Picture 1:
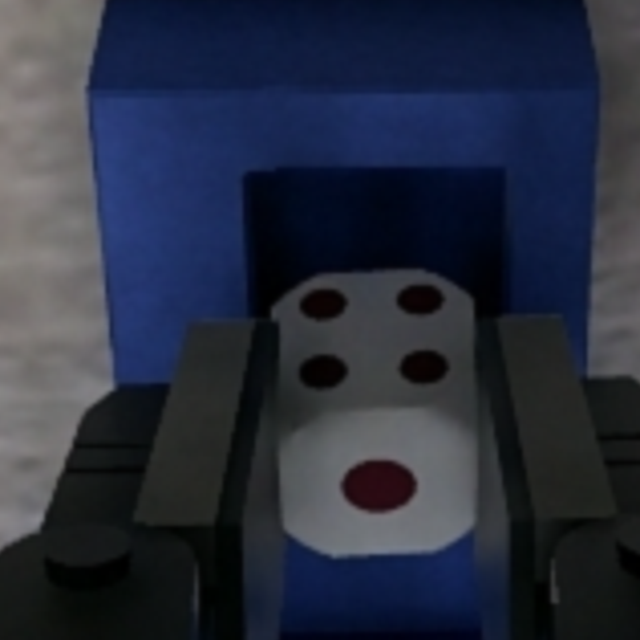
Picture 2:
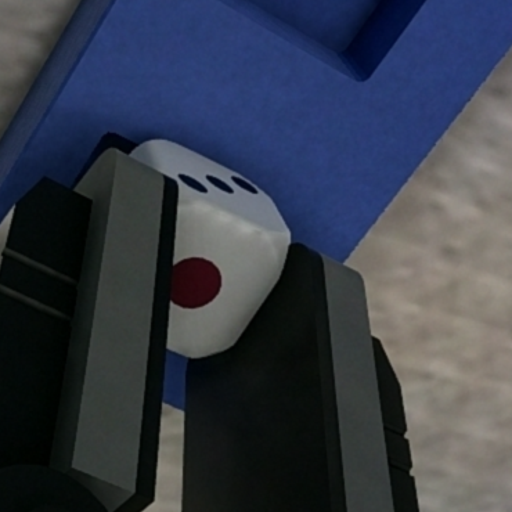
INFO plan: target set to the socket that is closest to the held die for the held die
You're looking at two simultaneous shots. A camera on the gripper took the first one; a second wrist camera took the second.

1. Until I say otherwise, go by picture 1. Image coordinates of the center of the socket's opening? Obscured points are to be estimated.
(379, 278)

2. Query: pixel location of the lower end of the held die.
(375, 341)

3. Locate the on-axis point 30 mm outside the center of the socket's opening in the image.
(383, 543)

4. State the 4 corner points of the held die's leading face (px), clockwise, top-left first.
(272, 272), (470, 262), (473, 407), (285, 416)

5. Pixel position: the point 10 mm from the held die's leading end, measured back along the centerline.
(377, 428)

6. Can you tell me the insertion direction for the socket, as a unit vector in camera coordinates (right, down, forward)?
[-0.02, -0.50, 0.87]

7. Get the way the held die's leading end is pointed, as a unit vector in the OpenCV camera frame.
[-0.03, -0.55, 0.83]

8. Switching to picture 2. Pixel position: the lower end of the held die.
(170, 215)

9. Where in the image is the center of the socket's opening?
(141, 247)

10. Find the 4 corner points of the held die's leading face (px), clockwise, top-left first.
(142, 125), (267, 185), (195, 299), (74, 245)

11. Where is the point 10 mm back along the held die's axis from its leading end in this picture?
(183, 255)

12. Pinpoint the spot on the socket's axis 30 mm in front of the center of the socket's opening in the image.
(170, 409)

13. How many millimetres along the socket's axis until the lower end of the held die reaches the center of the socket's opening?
1.2 mm

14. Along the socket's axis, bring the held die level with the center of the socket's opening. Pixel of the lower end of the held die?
(169, 211)

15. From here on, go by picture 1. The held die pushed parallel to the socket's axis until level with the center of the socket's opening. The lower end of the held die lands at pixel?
(375, 332)

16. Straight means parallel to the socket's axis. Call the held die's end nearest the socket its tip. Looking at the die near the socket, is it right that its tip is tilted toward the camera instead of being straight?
Yes

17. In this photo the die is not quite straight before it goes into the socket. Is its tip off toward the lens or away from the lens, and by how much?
Toward the lens, 3°

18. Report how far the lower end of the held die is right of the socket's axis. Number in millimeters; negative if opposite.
-0.4

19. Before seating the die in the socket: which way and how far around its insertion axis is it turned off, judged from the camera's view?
counterclockwise 2°

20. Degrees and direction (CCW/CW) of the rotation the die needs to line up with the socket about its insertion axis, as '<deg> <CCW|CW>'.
2 CW

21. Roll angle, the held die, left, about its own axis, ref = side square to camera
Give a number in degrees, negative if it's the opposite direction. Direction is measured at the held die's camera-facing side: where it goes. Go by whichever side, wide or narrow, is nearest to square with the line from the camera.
2

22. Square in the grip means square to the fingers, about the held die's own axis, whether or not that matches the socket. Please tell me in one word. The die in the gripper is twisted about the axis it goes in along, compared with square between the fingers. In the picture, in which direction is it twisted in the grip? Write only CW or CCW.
CCW

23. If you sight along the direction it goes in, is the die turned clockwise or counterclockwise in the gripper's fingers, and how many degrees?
Counterclockwise, 2 degrees

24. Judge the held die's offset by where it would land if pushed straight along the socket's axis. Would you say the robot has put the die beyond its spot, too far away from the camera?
Yes

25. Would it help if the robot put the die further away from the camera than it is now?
No
